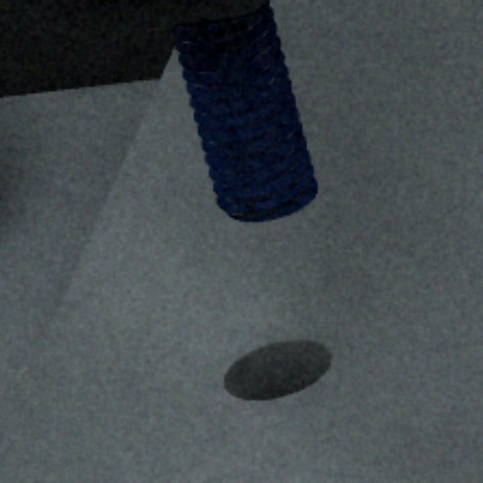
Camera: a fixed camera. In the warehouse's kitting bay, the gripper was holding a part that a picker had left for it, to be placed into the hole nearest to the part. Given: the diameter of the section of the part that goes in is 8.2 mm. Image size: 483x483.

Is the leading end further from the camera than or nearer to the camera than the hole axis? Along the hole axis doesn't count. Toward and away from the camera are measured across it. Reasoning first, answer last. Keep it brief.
Leading end at (268, 198), hole at (277, 368)
Gap along the axis ≈ 18.5 mm
Pushed straight in, it lands at (325, 394)
Its miss has a component of 38.4 px nearer to the camera
Scale that way ≈ 6.03 px/mm
Offset = 38.4 / 6.03 = 6.4 mm
=> Nearer
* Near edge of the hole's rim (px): (284, 394)
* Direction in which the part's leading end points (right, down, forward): [0.23, 0.83, 0.51]
